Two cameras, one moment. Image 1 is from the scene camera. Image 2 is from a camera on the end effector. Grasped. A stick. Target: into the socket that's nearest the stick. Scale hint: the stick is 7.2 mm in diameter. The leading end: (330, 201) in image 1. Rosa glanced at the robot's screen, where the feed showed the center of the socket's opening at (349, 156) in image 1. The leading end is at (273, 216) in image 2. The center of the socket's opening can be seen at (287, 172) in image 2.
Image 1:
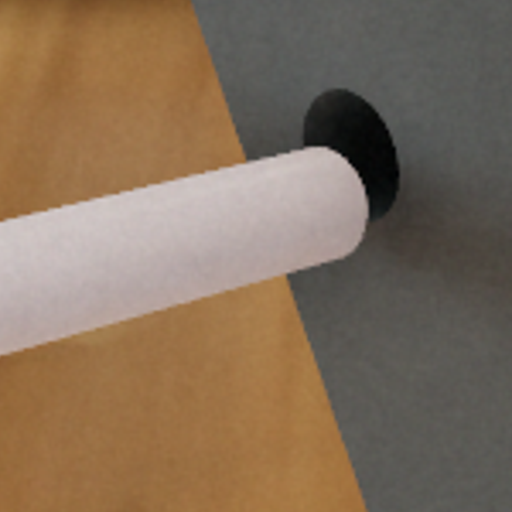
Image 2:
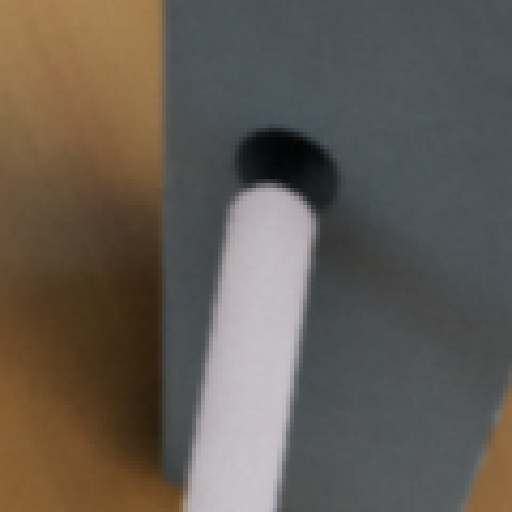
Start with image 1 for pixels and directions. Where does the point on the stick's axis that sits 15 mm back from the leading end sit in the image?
(155, 247)

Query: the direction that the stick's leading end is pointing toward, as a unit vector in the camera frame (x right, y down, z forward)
[0.73, -0.19, 0.66]

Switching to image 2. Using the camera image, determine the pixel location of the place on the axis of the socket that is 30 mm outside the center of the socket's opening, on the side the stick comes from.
(199, 509)

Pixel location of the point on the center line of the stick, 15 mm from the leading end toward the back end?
(249, 375)

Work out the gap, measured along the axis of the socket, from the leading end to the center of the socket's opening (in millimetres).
2.3

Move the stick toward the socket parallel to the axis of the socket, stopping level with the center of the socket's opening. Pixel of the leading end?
(279, 191)

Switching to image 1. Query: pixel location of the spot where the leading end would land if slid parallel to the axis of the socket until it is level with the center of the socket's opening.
(356, 191)

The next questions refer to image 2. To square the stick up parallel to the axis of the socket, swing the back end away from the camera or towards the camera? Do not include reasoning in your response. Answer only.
away

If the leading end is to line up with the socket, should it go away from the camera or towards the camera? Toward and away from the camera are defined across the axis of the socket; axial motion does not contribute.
towards

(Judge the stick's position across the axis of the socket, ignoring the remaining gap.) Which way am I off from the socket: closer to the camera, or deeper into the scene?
Deeper into the scene.

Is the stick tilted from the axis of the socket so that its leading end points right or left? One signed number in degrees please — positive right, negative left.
-5.5

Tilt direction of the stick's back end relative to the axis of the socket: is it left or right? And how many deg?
5.5° right
